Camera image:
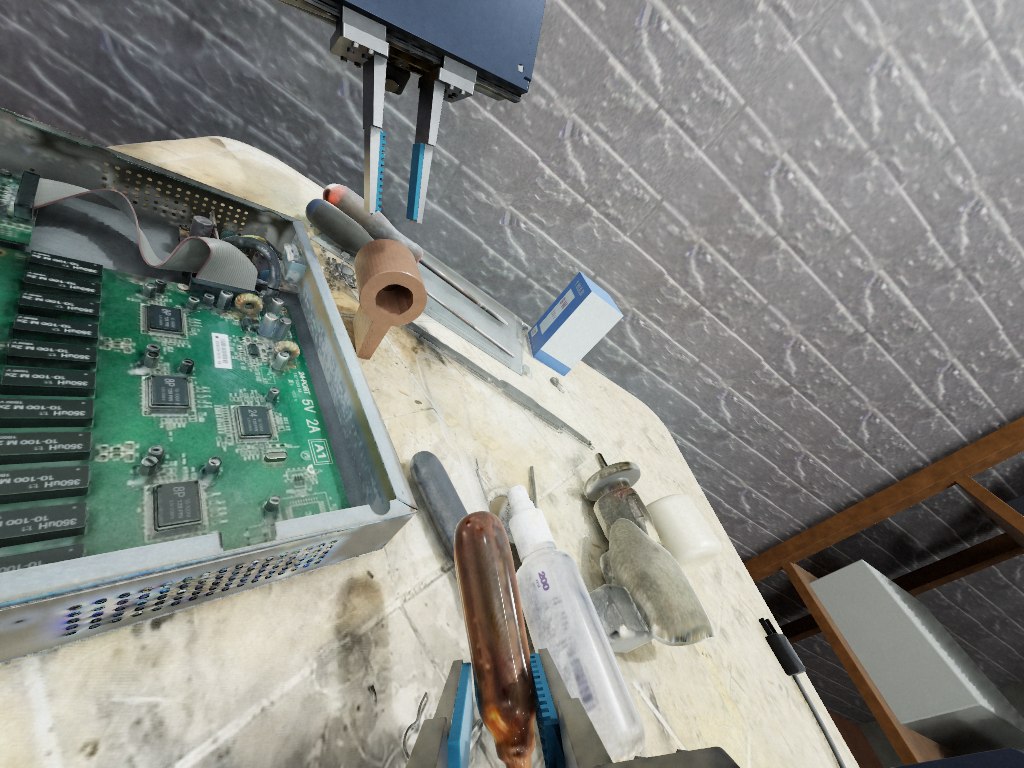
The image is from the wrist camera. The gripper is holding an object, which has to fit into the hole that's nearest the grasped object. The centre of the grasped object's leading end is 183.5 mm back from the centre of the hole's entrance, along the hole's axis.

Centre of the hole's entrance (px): (394, 300)
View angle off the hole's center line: 35 deg
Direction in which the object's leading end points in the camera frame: [-0.23, -0.77, 0.60]
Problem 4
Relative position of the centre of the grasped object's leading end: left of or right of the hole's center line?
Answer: Right
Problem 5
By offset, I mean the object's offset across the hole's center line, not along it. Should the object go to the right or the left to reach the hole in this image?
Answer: The left
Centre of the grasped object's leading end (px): (475, 514)
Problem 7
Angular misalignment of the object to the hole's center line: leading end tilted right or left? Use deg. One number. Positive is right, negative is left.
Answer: +7
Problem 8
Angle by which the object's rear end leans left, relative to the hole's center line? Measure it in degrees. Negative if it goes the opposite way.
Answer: +7
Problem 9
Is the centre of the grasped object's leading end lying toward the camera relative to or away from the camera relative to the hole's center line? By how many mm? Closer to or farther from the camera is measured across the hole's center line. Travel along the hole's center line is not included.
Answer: Toward, 2.9 mm
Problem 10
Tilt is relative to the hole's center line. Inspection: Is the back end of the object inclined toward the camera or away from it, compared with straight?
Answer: The back end is inclined 3° away from the camera.
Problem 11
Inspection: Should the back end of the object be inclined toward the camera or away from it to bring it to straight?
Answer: The back end should be inclined 3° toward the camera.
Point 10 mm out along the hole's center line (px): (396, 308)
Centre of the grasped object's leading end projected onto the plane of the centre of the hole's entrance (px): (409, 294)
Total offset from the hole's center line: 12.3 mm
